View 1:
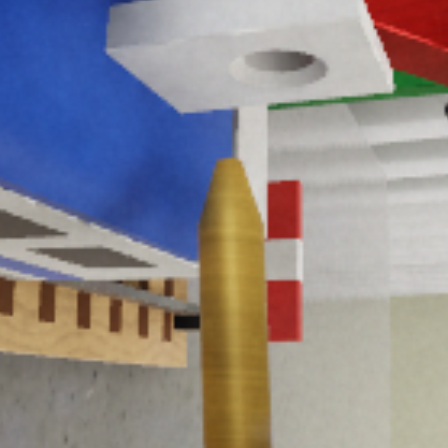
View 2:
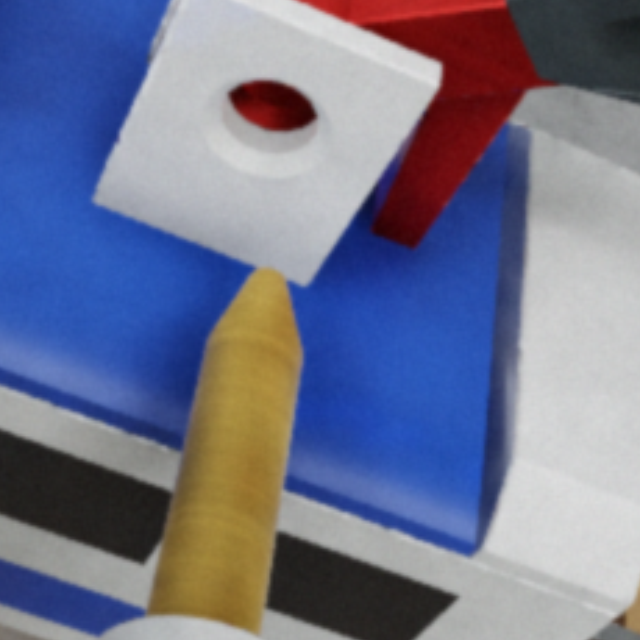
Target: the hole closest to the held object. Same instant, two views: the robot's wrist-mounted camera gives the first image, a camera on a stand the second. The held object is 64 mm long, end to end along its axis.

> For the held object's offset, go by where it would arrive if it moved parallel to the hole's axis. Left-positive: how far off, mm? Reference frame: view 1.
5.6 mm
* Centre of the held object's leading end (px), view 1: (228, 161)
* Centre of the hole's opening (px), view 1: (279, 68)
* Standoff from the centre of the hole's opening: 9.5 mm
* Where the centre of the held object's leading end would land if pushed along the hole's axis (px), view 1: (232, 89)

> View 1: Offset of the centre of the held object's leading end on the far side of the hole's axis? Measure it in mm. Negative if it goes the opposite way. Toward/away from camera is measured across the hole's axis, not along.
7.3

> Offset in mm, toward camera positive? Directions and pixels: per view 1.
-7.3 mm
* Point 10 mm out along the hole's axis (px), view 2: (244, 210)
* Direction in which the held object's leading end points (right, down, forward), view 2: [0.10, -0.63, 0.77]
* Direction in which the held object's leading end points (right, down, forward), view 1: [-0.04, -0.97, 0.25]
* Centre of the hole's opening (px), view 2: (267, 127)
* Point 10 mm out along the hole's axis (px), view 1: (277, 150)
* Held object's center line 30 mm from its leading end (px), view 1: (236, 410)

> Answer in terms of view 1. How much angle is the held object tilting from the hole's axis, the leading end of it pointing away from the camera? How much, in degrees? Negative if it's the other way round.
0
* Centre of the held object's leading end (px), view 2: (267, 280)
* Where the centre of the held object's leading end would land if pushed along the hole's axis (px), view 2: (287, 201)
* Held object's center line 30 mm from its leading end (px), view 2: (208, 595)
